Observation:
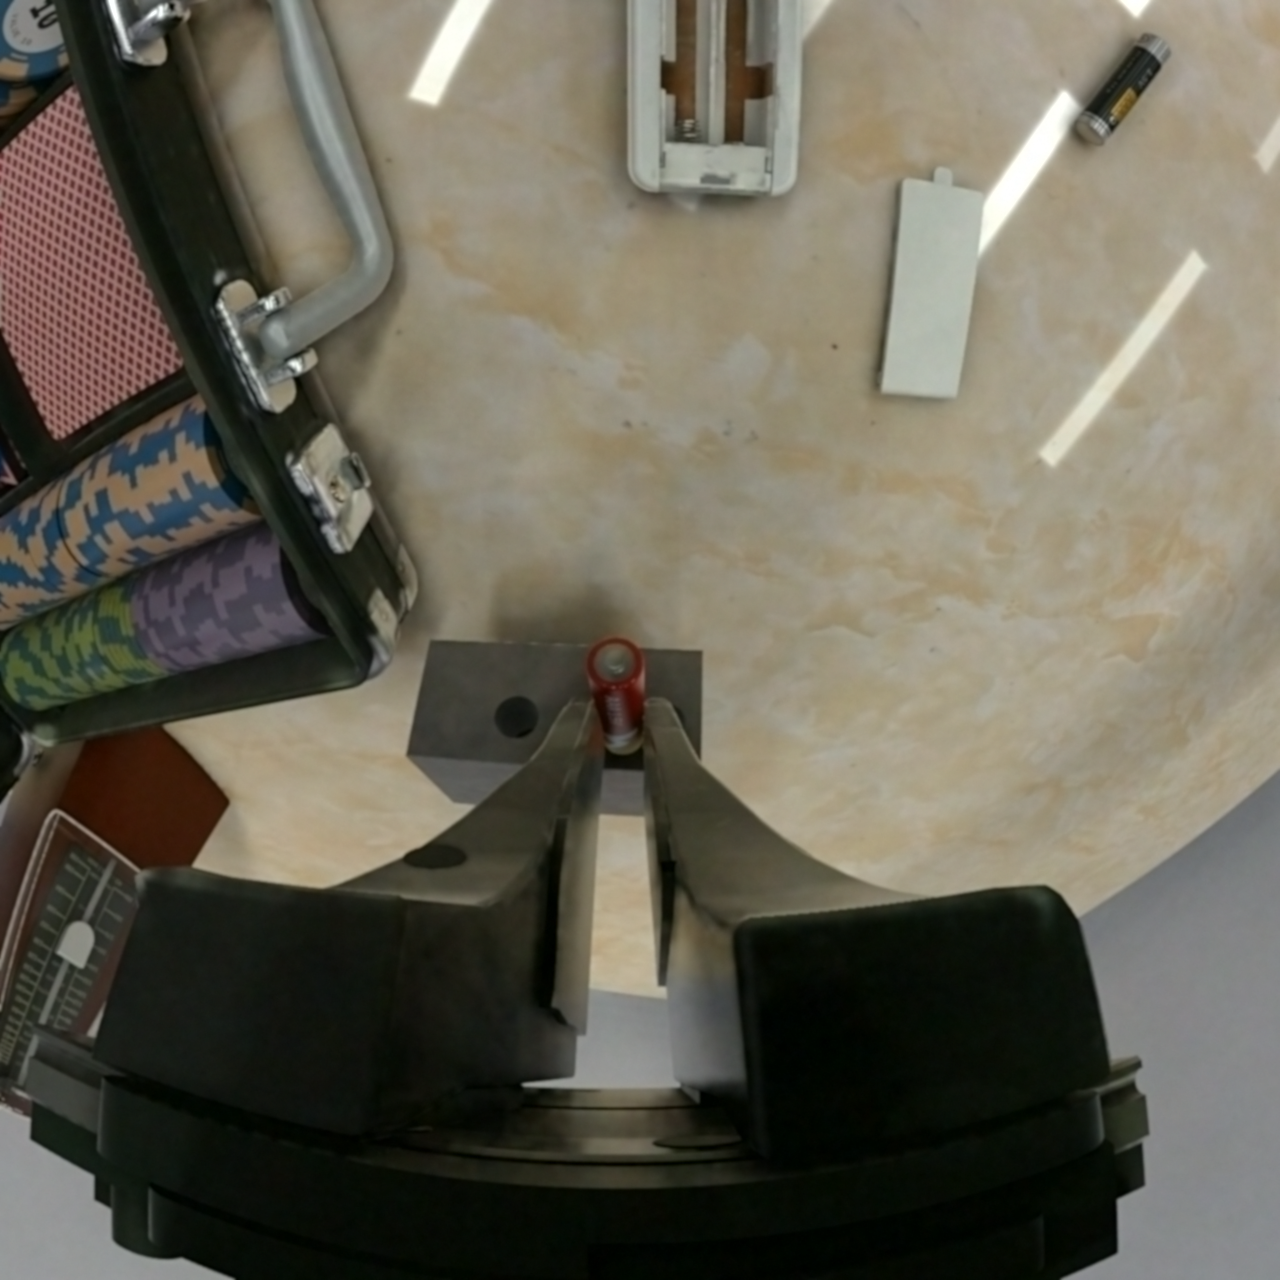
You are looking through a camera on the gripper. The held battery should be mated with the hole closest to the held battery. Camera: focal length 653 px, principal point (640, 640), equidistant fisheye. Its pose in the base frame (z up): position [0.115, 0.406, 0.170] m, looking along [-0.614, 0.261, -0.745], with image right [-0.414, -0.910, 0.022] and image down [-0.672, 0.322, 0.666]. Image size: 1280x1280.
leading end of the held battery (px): (623, 734)
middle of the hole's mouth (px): (663, 724)
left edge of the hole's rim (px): (639, 725)
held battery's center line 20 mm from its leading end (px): (619, 706)
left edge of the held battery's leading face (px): (601, 735)
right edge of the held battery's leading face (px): (644, 733)
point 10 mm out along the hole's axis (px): (664, 708)
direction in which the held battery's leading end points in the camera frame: [0.01, 0.43, 0.90]
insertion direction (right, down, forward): [0.02, 0.49, 0.87]
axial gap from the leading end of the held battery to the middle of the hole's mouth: 3.0 mm
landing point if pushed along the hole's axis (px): (623, 739)
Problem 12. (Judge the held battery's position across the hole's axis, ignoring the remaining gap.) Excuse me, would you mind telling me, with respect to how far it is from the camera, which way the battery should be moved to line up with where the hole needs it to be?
Farther from the camera
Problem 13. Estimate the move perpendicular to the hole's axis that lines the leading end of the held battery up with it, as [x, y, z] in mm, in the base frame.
[-2.8, -9.4, -3.3]
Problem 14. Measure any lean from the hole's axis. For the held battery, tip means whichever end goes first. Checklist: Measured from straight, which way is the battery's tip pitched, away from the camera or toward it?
The tip is pitched 4° away from the camera.
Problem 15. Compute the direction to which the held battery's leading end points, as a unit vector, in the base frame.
[-0.85, 0.36, -0.39]
